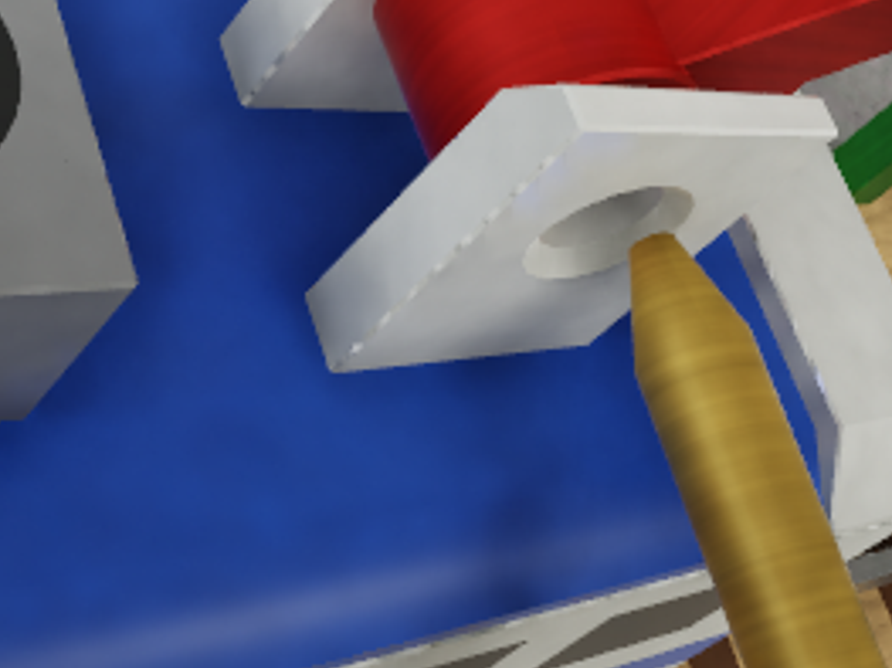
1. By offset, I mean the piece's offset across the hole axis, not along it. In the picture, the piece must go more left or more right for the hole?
More left

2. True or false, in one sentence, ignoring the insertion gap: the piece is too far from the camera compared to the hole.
True, it is too far from the camera.

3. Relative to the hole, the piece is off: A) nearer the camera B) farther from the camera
B
